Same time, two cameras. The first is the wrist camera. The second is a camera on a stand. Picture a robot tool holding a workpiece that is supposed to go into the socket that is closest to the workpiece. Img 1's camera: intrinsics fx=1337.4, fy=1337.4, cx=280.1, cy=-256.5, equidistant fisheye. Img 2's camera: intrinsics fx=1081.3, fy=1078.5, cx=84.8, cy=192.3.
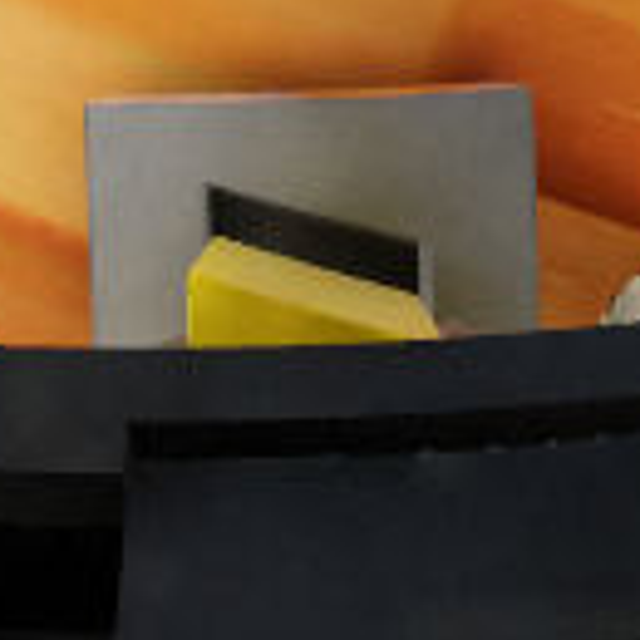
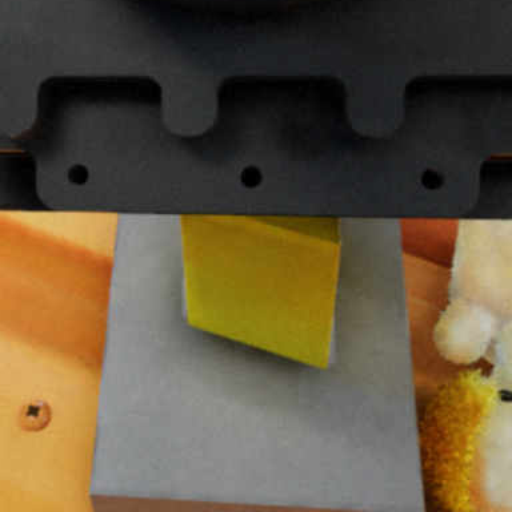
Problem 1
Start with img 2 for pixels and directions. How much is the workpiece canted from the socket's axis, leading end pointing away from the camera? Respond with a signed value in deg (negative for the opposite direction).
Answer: -2.9

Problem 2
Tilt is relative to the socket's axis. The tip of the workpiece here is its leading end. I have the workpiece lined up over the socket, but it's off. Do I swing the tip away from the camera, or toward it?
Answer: Away from the camera.

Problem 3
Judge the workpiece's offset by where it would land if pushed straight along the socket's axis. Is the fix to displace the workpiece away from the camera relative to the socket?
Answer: Yes

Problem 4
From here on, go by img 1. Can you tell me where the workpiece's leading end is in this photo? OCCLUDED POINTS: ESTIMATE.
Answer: [320, 406]

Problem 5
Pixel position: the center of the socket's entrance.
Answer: [320, 364]

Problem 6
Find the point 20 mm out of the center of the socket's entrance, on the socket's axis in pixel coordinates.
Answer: [325, 403]

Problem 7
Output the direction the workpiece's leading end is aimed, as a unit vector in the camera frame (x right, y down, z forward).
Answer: [0.02, 0.27, 0.96]

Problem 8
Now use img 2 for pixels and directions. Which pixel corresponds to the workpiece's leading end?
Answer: [256, 267]

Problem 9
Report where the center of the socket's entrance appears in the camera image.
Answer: [257, 253]

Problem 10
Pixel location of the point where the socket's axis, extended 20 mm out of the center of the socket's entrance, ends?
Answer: [259, 196]

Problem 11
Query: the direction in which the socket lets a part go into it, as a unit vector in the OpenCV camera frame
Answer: [0.11, 0.60, 0.79]

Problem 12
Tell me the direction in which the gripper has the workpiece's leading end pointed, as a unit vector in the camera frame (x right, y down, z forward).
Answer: [0.11, 0.64, 0.76]

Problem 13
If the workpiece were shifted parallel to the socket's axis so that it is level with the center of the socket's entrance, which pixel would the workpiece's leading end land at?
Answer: [256, 274]

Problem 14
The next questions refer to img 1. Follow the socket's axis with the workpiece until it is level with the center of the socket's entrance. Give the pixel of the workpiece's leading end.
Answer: [320, 401]

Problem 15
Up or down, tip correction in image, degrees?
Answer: Up 2.9°

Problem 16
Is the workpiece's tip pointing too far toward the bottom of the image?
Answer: Yes

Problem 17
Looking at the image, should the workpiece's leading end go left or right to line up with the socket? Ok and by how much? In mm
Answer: 0.0 mm

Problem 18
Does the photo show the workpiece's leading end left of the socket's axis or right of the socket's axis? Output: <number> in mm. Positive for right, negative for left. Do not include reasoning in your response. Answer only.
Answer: 0.0
